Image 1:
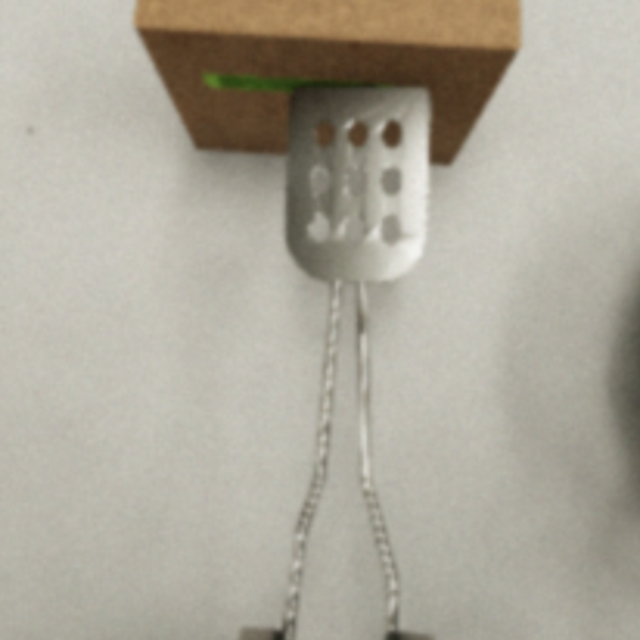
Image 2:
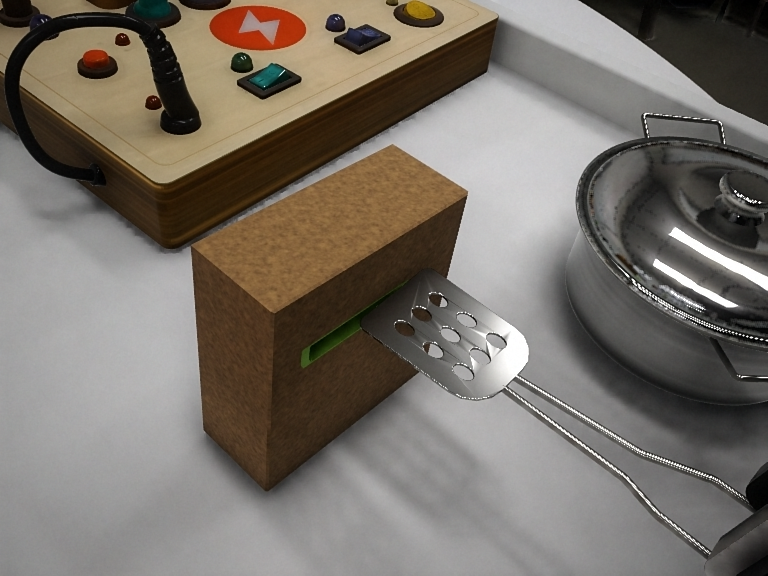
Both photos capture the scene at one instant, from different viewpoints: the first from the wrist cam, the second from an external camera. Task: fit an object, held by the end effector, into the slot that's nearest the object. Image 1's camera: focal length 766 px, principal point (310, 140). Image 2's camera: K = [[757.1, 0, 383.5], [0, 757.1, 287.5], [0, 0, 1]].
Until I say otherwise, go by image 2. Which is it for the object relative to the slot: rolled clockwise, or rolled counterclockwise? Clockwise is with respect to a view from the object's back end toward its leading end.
Counterclockwise
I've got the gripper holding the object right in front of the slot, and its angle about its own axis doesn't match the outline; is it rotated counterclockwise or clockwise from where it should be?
It's rotated 7° counterclockwise from where it should be.
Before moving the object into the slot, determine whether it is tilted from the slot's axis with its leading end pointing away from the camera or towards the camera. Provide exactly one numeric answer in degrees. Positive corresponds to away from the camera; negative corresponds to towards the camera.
0
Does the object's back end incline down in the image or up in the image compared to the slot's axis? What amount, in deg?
Up, 1 degree
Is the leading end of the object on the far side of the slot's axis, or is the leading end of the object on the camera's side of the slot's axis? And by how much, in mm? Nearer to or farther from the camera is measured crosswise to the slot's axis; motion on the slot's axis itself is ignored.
Far side, 5.3 mm
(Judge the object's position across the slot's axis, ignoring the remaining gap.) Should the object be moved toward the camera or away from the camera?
toward the camera
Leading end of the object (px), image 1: (360, 86)
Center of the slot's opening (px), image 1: (298, 85)
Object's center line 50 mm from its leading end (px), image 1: (347, 359)
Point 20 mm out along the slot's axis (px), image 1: (291, 185)
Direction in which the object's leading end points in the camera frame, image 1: [0.06, -0.94, 0.32]
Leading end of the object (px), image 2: (392, 293)
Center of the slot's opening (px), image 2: (357, 322)
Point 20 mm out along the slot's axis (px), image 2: (418, 370)
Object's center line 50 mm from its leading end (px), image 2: (559, 413)
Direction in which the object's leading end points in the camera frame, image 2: [-0.73, -0.53, 0.43]
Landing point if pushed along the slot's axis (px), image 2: (391, 292)
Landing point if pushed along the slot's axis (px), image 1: (360, 84)
